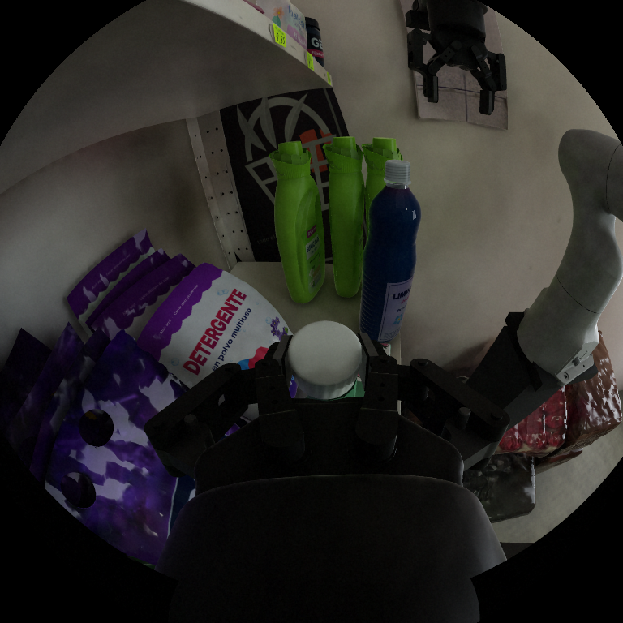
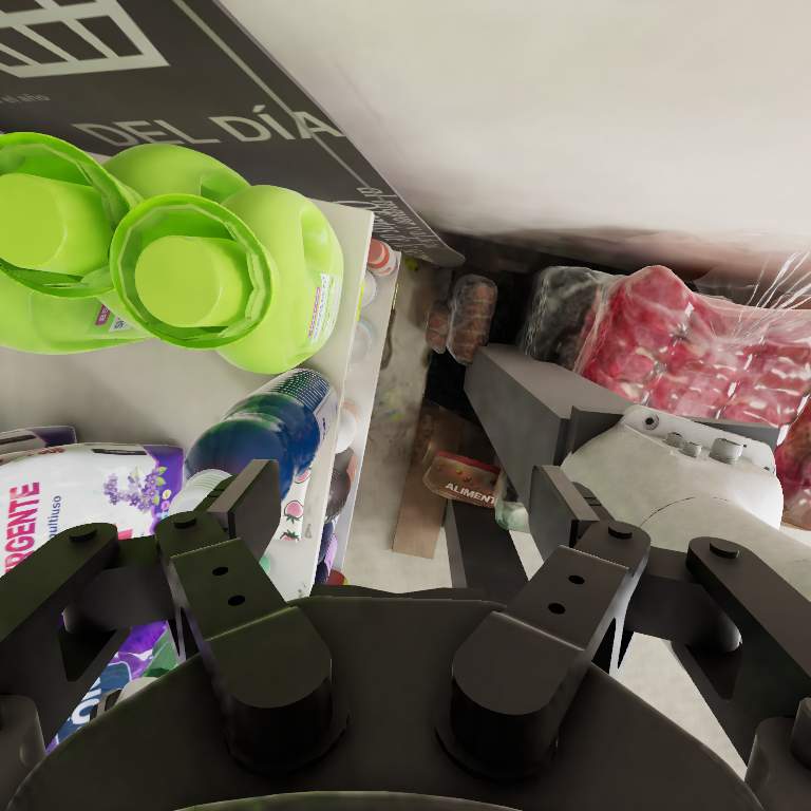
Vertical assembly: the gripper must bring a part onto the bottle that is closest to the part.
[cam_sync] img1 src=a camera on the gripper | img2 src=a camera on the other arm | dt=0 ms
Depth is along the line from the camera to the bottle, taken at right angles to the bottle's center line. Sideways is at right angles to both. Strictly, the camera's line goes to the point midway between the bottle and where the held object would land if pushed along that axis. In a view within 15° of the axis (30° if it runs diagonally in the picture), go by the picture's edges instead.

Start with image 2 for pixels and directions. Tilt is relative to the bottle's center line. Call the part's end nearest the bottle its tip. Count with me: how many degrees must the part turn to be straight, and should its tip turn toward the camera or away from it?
9 degrees, away from the camera.

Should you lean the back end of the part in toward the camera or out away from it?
toward

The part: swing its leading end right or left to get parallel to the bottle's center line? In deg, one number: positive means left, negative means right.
-10

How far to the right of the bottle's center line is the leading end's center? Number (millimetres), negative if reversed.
-2.7

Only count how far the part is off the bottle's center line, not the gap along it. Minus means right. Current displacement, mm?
2.7 mm
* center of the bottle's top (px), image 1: [330, 376]
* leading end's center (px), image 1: [325, 370]
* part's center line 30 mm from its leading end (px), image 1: [325, 352]
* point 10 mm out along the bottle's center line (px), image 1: [329, 368]
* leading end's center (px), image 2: [152, 693]
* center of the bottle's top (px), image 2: [161, 686]
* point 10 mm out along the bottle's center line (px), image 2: [154, 696]
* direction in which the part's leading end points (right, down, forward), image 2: [-0.04, -0.44, 0.90]
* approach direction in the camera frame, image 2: [0.02, -0.22, 0.97]
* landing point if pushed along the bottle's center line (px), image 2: [157, 685]
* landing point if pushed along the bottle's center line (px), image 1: [325, 376]

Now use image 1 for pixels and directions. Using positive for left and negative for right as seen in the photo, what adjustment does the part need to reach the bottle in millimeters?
-3.0 mm
